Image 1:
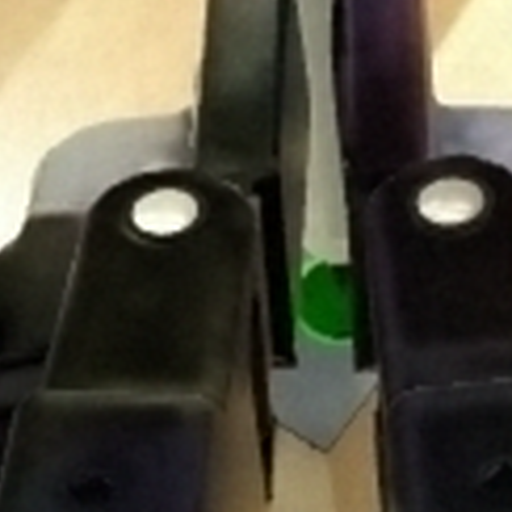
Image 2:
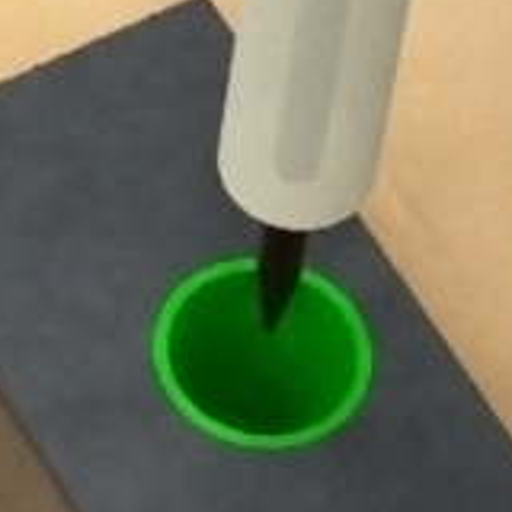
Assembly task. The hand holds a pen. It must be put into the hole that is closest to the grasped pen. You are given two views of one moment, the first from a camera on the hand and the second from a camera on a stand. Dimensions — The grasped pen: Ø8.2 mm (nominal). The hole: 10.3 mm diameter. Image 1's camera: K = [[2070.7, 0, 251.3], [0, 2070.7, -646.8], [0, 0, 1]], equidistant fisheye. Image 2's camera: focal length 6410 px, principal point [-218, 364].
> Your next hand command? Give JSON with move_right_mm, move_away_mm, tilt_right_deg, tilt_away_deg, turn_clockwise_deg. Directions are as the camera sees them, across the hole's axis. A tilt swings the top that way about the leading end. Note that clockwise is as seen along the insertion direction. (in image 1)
{"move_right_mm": -0.3, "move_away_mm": 0.0, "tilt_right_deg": 0, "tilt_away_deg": -3, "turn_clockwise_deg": 0}
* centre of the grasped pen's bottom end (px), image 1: [343, 290]
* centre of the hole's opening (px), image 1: [341, 297]
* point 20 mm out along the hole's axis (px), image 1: [333, 230]
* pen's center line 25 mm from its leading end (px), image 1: [334, 191]
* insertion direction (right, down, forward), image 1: [0.08, 0.74, 0.67]
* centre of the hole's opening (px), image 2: [262, 352]
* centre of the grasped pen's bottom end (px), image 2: [269, 326]
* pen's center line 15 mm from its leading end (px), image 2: [295, 173]
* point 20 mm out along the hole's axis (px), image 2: [313, 157]
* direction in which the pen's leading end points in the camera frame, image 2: [-0.02, 0.52, 0.85]
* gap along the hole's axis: 2.3 mm
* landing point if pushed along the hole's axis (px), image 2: [264, 347]
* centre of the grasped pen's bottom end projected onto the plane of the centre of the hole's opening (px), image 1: [344, 297]
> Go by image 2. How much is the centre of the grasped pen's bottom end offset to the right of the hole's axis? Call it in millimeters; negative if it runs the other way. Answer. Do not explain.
0.0
